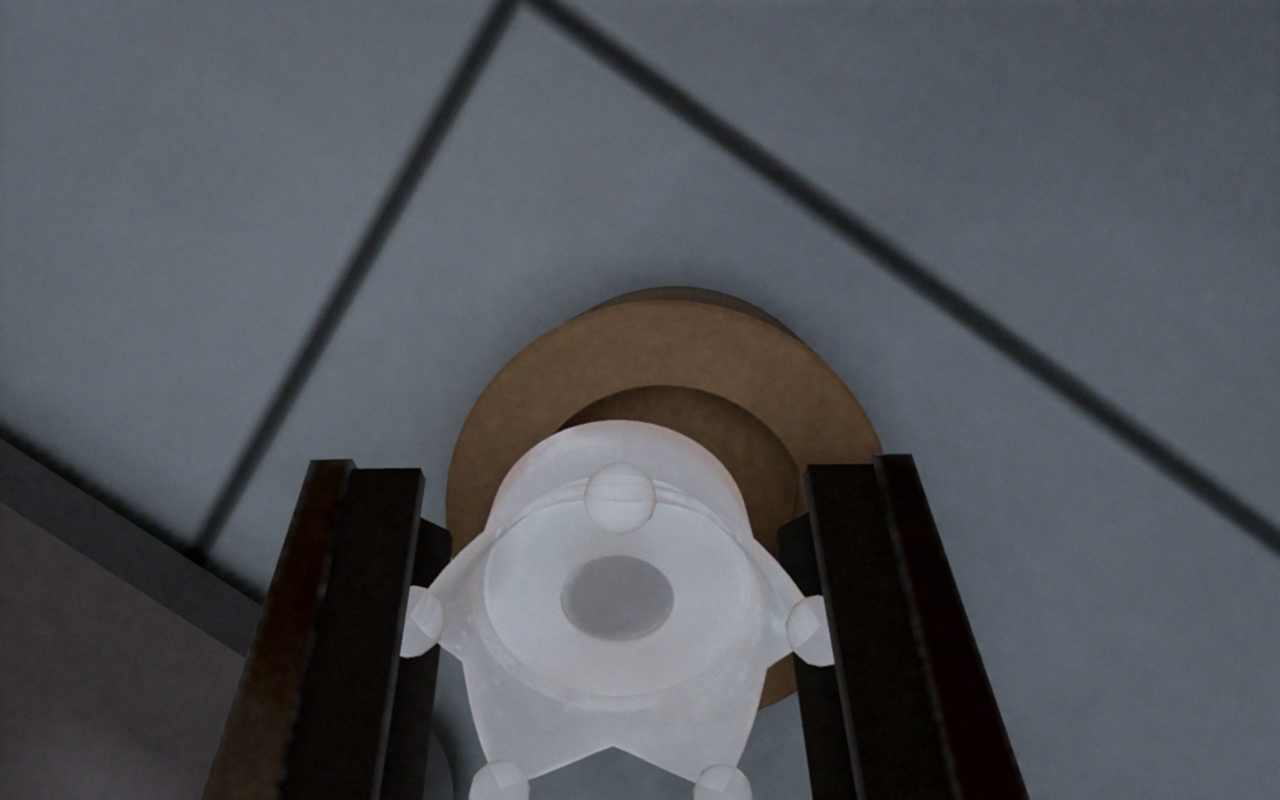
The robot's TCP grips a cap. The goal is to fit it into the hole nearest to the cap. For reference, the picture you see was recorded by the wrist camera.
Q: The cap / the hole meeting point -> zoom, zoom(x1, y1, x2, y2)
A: zoom(300, 130, 950, 780)
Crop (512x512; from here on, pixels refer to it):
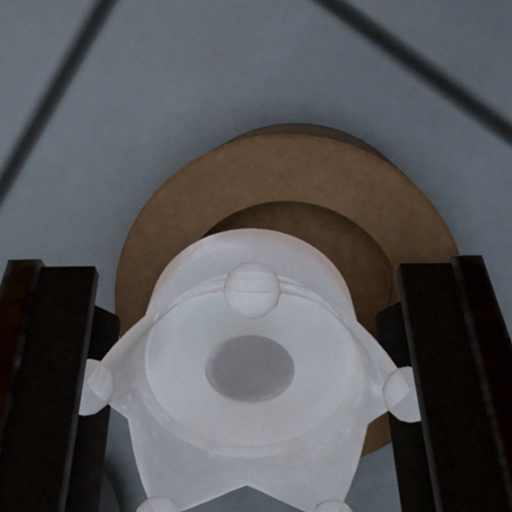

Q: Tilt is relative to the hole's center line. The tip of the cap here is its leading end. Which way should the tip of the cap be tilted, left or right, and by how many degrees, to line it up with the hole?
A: Right, 7 degrees

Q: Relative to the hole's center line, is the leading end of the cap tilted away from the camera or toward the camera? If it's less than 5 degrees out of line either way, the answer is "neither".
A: Toward

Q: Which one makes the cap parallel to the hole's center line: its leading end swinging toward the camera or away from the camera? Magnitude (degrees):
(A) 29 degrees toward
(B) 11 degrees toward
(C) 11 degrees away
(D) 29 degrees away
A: C
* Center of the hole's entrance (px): (286, 312)
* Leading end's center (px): (251, 319)
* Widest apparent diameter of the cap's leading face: 202 px
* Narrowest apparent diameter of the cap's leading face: 170 px
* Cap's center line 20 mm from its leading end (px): (249, 391)
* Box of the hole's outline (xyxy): [174, 201, 401, 415]
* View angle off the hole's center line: 22 degrees
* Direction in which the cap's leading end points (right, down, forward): [-0.01, -0.40, 0.92]
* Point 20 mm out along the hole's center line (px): (280, 357)
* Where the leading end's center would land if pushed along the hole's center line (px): (254, 309)
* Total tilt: 13 degrees
